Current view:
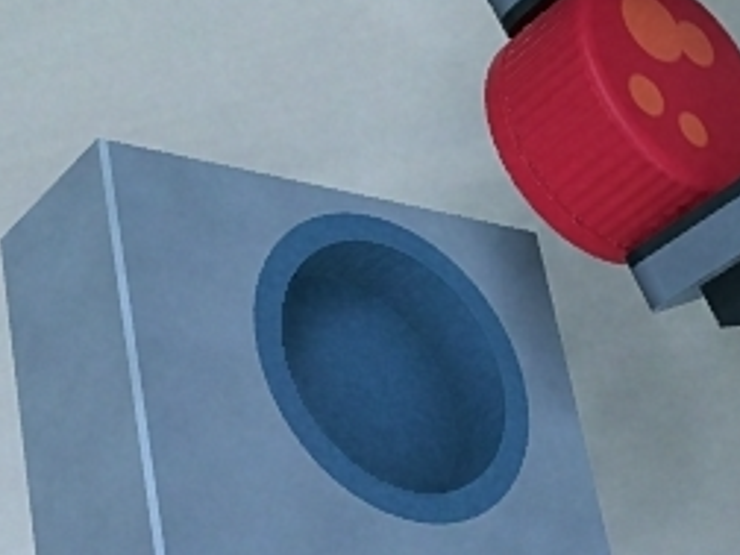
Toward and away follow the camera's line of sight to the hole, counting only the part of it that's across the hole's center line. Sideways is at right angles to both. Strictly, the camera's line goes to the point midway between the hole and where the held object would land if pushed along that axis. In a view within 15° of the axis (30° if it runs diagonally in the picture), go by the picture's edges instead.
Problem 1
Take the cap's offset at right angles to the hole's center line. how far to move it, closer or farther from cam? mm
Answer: closer, 16.3 mm
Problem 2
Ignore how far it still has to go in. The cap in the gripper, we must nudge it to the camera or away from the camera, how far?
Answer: To the camera, 16.3 mm.
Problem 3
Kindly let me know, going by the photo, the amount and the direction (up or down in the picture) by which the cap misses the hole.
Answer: Up, 7.2 mm
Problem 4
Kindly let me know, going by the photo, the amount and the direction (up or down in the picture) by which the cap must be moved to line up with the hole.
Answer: Down, 7.2 mm
